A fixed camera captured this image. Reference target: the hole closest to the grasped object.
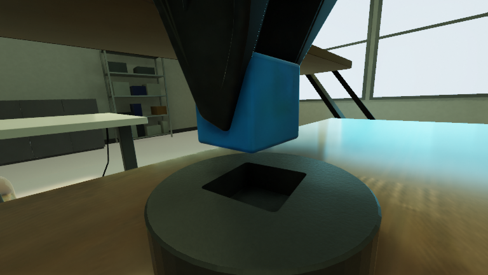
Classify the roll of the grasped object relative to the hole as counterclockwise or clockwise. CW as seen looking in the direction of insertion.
clockwise
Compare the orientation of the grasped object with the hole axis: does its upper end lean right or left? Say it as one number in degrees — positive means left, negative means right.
0
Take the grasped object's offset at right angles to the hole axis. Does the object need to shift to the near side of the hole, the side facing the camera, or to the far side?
far
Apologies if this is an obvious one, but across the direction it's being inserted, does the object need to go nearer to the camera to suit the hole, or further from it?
further
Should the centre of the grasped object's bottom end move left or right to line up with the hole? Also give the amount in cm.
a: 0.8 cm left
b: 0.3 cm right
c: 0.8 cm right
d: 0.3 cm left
b
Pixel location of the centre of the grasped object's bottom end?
[249, 140]
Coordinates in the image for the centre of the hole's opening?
[256, 180]
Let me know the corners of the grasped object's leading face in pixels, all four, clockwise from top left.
[196, 143], [247, 132], [299, 138], [252, 155]
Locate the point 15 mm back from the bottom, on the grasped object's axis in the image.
[248, 102]
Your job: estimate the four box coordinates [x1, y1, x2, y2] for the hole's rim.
[199, 161, 307, 213]
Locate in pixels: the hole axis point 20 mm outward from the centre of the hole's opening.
[255, 133]
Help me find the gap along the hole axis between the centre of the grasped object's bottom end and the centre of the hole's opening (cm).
1.8 cm
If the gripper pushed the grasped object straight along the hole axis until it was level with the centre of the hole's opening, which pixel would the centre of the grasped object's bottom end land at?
[250, 181]
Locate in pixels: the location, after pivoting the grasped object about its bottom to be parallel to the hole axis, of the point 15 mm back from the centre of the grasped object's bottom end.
[247, 102]
